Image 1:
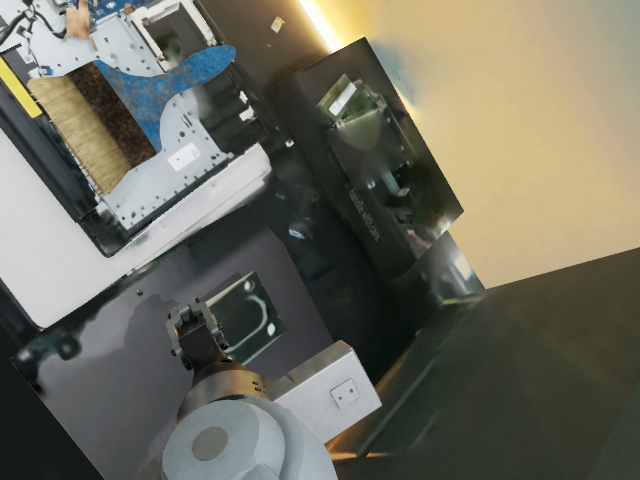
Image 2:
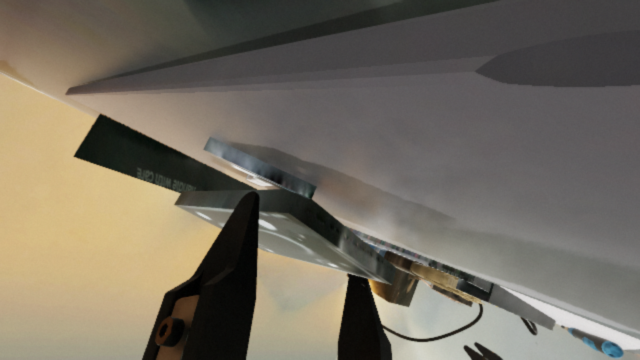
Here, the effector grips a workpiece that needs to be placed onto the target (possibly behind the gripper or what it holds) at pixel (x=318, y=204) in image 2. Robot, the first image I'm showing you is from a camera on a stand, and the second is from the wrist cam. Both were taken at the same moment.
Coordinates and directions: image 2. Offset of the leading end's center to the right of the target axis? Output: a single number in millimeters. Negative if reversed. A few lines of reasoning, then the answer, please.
Leading end at (278,224), target at (318,204)
Gap along the axis ≈ 16.7 mm
Pushed straight on, it lands at (292,193)
Its miss has a component of 28.1 px to the left
Scale that way ≈ 2.05 px/mm
Offset = 28.1 / 2.05 = 13.7 mm
Final answer: -13.7

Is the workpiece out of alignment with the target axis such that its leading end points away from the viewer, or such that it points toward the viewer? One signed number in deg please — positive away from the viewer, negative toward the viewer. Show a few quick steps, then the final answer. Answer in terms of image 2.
If it were straight, the workpiece would be seen about 92° from end-on
It's seen about 78° from end-on
Its rear end leans 92 - 78 = 14° toward the viewer, so its leading end points away from the viewer
Final answer: +14

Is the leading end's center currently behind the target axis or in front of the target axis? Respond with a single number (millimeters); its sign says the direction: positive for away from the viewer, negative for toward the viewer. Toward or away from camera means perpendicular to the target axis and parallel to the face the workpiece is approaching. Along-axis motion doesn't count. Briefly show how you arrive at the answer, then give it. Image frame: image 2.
Image 2: leading end at (278,224), target at (318,204)
Image 1: leading end at (231,329), target at (210,330)
Let g be the gap along the axis, d the offset away from image 2's camera, and s the offset to the right in image 2
s ≈ -13.8 mm
In image 2 it looks 16.7 mm out along the axis: 1.0 g + 0.09 d = 16.7
In image 1 it looks 6.2 mm across the axis (down is positive): -0.85 d - 0.53 s = 6.2
Solving: g = 16.6 mm, d = 1.3 mm
Final answer: +1.3

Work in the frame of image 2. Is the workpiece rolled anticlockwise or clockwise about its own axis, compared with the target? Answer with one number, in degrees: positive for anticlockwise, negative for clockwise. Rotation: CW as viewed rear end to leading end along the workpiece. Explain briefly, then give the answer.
Across its leading end, its midline runs from (218,187) to (320,251)
Matched to the target, that would run from (222,187) to (316,250)
So it's rolled about 4° anticlockwise
Final answer: +4

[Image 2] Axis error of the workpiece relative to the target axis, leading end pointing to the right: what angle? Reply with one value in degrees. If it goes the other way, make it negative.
-1
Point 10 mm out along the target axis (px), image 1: (214,328)
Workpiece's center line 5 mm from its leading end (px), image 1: (233,329)
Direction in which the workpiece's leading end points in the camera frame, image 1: [-0.50, 0.04, 0.87]
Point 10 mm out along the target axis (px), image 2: (310,223)
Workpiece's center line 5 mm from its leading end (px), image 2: (273,234)
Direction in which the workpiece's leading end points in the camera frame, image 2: [0.34, -0.85, 0.40]
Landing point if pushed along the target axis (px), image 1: (223,332)
